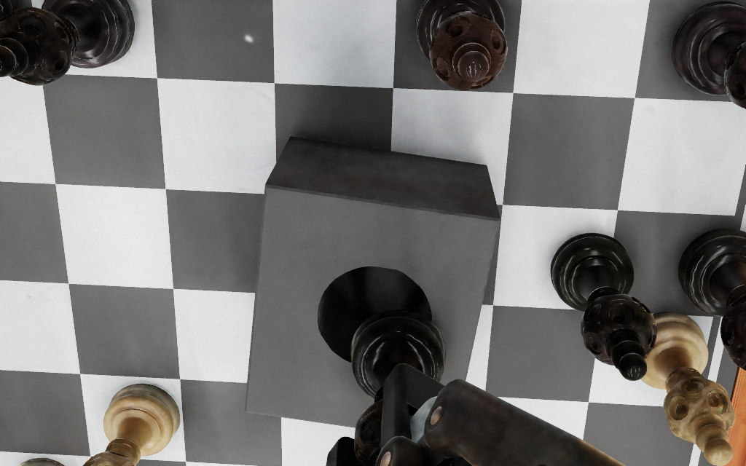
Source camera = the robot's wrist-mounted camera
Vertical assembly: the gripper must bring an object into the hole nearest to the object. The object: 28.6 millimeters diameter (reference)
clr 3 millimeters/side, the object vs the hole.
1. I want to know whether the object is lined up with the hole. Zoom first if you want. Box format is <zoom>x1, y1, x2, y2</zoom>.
<zoom>230, 160, 520, 450</zoom>
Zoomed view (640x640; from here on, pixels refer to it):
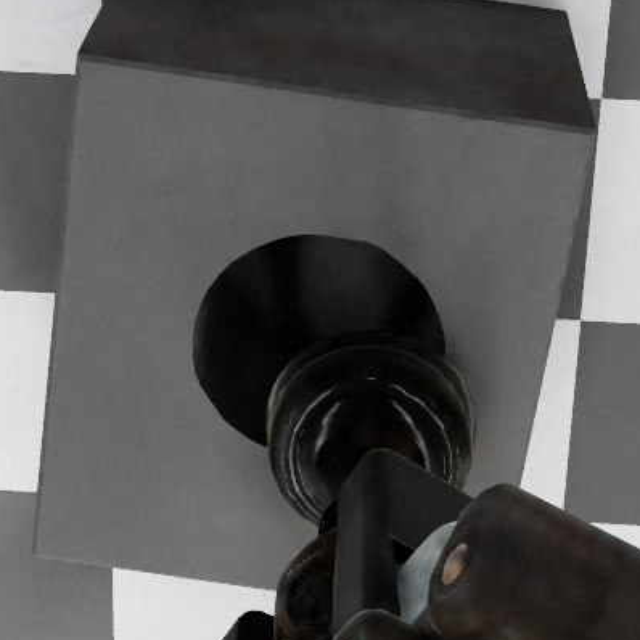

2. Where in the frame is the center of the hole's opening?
(319, 350)

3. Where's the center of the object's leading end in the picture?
(371, 420)

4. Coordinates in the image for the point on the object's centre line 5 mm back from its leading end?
(370, 440)

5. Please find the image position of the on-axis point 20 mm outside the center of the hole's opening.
(311, 425)

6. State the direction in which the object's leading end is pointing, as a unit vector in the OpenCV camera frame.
[0.06, -0.38, 0.92]

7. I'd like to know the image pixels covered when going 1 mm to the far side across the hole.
6.5

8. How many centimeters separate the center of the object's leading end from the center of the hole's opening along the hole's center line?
0.37 cm

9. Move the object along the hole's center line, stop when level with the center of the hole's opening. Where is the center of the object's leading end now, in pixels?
(372, 406)

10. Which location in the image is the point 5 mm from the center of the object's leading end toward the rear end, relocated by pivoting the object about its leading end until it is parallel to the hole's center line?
(371, 440)

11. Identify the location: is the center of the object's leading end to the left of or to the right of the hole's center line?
Right

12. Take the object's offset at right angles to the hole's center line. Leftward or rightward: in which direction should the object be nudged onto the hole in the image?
Leftward

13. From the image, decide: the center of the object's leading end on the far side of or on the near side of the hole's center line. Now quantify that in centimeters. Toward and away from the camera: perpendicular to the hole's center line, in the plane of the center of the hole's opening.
0.83 cm to the far side

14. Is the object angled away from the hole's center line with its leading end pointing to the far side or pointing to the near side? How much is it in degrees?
0 degrees

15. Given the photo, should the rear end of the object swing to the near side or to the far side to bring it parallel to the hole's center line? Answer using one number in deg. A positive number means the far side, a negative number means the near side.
0
